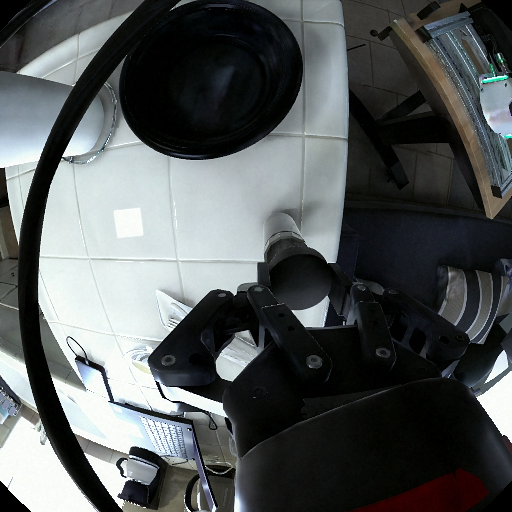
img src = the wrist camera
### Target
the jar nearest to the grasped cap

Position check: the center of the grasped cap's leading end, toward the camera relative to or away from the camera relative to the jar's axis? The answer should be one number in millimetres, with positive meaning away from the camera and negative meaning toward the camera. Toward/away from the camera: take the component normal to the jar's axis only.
0

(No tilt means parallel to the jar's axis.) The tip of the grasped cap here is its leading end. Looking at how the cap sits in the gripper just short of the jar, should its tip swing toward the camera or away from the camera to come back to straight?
Its tip should swing 4° away from the camera.

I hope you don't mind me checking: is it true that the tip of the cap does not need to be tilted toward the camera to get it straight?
Yes

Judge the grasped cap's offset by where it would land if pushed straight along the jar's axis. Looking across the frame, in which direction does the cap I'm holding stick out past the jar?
To the right.

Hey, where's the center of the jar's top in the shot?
(287, 258)

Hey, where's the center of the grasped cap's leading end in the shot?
(297, 274)

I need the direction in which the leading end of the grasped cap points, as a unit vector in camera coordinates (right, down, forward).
[0.00, -0.46, 0.89]

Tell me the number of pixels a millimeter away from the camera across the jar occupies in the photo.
1.1

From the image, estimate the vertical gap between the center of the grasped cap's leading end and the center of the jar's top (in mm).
33

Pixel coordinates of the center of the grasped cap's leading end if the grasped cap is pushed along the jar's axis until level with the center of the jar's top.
(291, 256)
